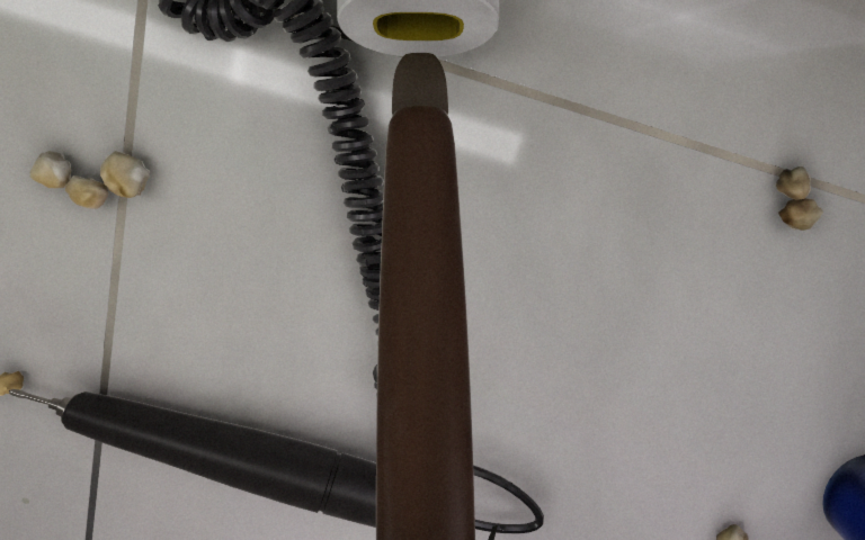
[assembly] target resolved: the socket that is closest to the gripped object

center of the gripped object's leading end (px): (419,54)
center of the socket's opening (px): (418,27)
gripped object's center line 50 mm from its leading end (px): (421,204)
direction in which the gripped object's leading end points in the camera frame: [-0.02, -0.90, 0.43]
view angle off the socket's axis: 66°
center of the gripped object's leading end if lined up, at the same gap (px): (418,48)
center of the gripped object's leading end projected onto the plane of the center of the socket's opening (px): (419,33)
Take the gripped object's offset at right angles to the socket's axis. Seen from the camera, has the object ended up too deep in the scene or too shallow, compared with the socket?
Too deep
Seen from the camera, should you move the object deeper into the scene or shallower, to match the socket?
Shallower
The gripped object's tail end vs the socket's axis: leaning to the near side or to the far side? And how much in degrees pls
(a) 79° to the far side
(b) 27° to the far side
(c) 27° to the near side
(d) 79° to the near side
c
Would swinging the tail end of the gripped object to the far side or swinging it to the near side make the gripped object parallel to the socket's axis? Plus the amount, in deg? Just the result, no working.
far side, 27°
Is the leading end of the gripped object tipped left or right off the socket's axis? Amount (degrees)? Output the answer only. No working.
left, 1°
